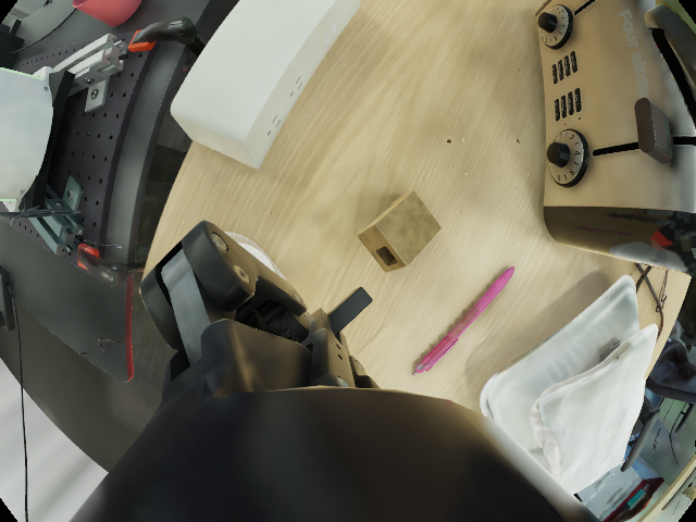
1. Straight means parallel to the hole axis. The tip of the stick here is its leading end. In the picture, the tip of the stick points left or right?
right
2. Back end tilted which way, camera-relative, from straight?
Away from the camera.
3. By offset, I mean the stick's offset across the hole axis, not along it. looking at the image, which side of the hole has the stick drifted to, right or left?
right
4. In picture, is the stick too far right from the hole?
Yes
